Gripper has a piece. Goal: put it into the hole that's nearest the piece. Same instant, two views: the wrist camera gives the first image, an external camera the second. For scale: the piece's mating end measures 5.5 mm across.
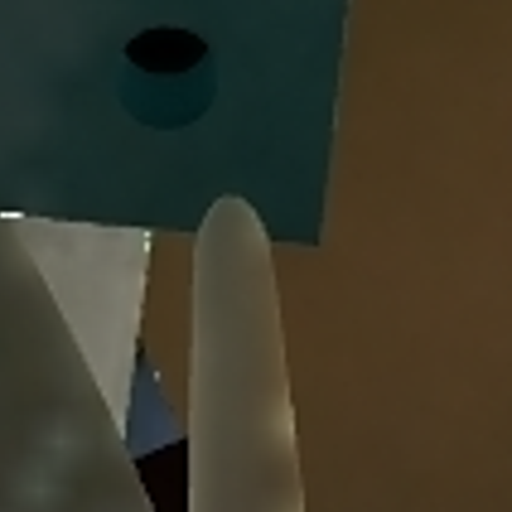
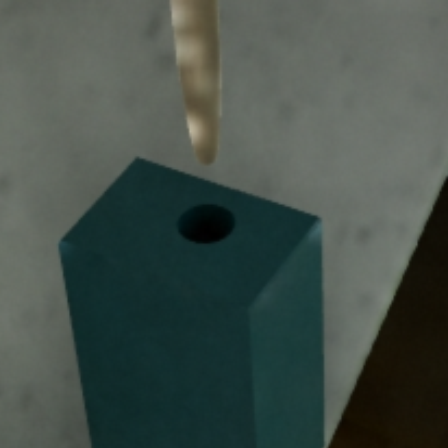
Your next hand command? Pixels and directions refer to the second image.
Shift the piece 8.5 mm to the far side. Then guide it straight in.
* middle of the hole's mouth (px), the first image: (166, 78)
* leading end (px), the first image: (230, 211)
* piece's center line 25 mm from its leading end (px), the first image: (233, 273)
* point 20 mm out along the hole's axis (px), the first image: (167, 117)
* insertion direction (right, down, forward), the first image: [-0.06, -0.19, 0.98]
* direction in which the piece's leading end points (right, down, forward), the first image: [-0.05, -0.18, 0.98]
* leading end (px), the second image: (207, 161)
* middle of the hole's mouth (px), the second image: (206, 223)
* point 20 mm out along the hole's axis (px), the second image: (197, 106)
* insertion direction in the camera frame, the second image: [0.11, 0.71, 0.70]
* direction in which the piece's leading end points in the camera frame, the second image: [0.12, 0.72, 0.69]
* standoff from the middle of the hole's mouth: 17.8 mm
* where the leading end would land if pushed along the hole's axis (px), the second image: (215, 265)
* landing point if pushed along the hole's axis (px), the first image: (226, 171)

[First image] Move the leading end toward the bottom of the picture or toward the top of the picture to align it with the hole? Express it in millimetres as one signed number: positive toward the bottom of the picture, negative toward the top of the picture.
-7.3

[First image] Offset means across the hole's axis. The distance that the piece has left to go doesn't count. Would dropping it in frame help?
No
